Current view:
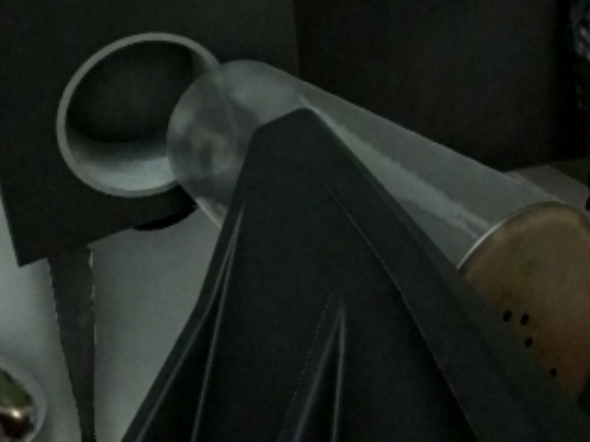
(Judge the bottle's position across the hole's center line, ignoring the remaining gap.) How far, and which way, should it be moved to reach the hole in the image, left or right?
18.2 mm left
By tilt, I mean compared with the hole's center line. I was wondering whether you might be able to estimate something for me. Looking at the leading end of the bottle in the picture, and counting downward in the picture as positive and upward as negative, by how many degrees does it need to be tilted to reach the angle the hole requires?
-5°
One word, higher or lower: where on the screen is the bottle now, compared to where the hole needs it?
lower
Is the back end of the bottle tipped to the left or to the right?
right
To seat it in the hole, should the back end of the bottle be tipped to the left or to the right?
left
